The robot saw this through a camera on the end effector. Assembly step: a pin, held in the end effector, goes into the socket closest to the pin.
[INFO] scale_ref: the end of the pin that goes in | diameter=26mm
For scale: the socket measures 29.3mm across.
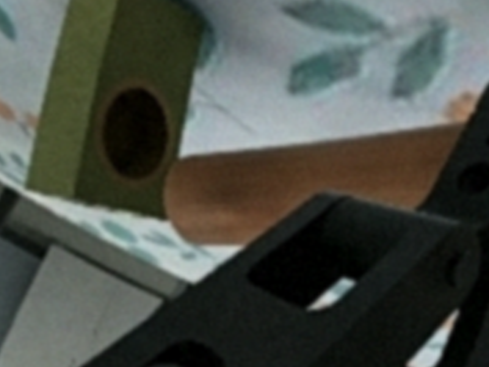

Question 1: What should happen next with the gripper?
Swing the pin's rear end 7° toward the bottom of the picture and 5° away from the viewer, pivoting on its leading end. Move the pin 18.7 mm toward the top of the picture and 3.2 mm away from the viewer. Then slide it straight in.
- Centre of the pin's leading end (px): (193,199)
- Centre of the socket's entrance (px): (136,133)
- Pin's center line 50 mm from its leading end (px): (335,189)
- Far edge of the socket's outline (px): (168,137)
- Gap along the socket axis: 29.1 mm
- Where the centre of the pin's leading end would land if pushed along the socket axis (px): (126,191)
